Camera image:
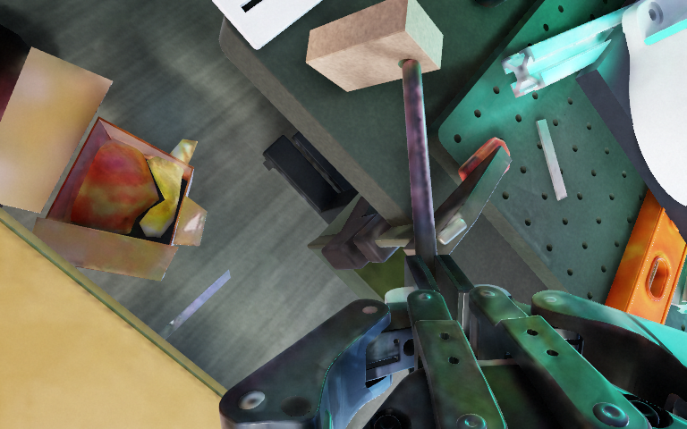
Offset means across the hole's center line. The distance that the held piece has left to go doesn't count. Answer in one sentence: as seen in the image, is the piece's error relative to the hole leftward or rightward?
Its error is rightward.
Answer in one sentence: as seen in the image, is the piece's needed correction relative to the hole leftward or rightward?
Its needed correction is leftward.
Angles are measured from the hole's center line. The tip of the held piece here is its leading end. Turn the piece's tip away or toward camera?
toward
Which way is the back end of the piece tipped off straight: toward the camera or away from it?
The back end is tipped toward the camera.
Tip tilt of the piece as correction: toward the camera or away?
As correction, the tip should be tilted 4° toward the camera.
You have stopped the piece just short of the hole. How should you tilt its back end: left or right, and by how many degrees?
Left, 9°
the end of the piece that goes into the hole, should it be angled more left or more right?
right
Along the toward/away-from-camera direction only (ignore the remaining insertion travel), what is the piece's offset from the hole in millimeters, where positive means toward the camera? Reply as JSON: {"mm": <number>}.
{"mm": 5}
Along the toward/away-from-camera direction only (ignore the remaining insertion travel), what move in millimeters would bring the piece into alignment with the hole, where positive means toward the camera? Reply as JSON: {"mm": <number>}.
{"mm": -5}
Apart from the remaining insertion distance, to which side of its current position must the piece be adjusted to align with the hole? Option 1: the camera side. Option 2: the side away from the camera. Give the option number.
2
